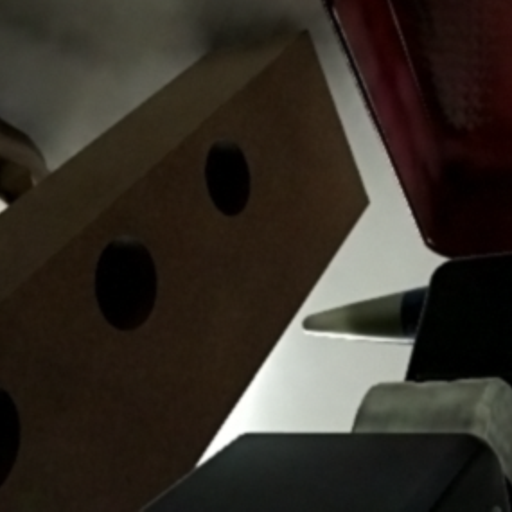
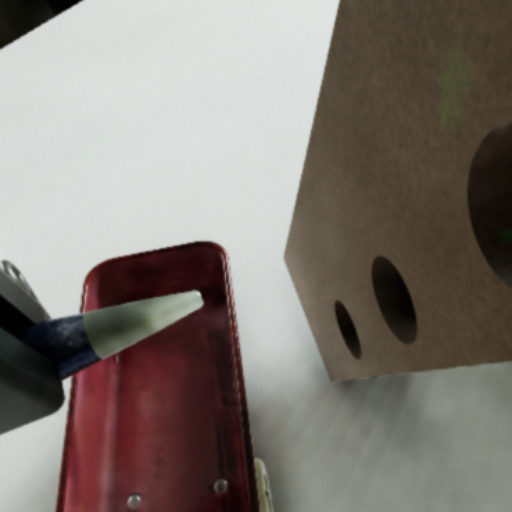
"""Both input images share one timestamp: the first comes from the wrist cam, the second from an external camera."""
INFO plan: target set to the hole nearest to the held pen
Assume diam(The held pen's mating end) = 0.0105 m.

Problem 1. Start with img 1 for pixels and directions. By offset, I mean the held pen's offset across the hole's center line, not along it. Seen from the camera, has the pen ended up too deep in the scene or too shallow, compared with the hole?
Too deep
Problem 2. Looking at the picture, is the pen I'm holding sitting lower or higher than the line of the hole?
lower
